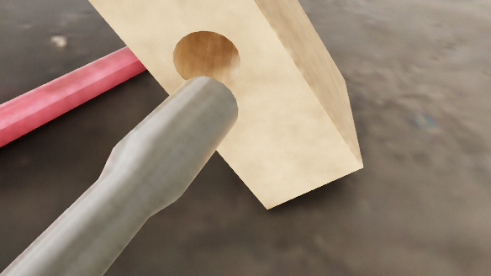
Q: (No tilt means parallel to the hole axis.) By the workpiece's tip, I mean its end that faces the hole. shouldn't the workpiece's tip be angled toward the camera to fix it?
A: yes
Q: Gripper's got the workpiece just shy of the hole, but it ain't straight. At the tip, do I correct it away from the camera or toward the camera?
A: Toward
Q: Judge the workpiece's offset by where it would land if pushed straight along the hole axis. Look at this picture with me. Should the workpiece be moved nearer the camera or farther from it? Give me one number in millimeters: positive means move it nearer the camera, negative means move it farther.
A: -2.2 mm
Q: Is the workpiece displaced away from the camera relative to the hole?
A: No
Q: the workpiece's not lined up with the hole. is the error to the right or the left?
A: to the right
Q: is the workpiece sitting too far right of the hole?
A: yes
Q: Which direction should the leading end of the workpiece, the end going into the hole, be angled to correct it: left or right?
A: left
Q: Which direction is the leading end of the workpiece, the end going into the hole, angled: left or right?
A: right
